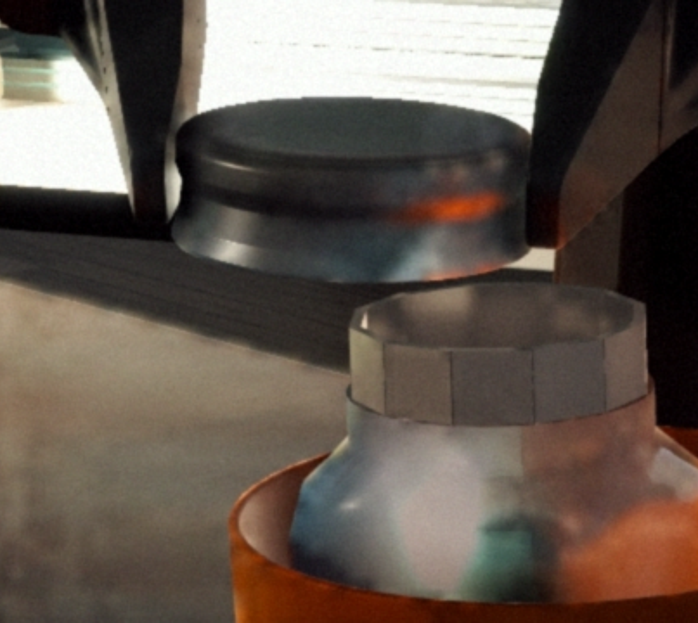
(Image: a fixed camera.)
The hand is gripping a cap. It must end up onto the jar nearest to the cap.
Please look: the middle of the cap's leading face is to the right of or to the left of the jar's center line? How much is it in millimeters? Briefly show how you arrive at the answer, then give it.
Lower end at (352, 239), jar at (498, 315)
Gap along the axis ≈ 12.3 mm
Pushed straight on, it lands at (356, 342)
Its miss has a component of 142.4 px to the left
Scale that way ≈ 8.46 px/mm
Offset = 142.4 / 8.46 = 16.8 mm
Answer: 16.8 mm left

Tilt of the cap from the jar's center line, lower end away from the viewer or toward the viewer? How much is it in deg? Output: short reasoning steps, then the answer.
If it were straight, the cap would be seen about 78° from end-on
It's seen about 76° from end-on
Its back end leans 78 - 76 = 2° toward the viewer, so its lower end points away from the viewer
Answer: 2° away

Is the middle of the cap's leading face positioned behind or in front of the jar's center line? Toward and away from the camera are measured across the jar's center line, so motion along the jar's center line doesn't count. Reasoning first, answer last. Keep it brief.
Lower end at (352, 239), jar at (498, 315)
Gap along the axis ≈ 12.3 mm
Pushed straight on, it lands at (356, 342)
Its miss has a component of 21.9 px toward the viewer
Scale that way ≈ 1.98 px/mm
Offset = 21.9 / 1.98 = 11.1 mm
Answer: In front
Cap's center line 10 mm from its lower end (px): (354, 155)
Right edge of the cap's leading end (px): (534, 244)
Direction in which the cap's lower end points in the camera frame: [-0.01, 0.97, 0.26]
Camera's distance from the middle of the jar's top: 44.0 cm
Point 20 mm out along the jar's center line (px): (493, 151)
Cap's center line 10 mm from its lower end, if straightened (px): (349, 154)
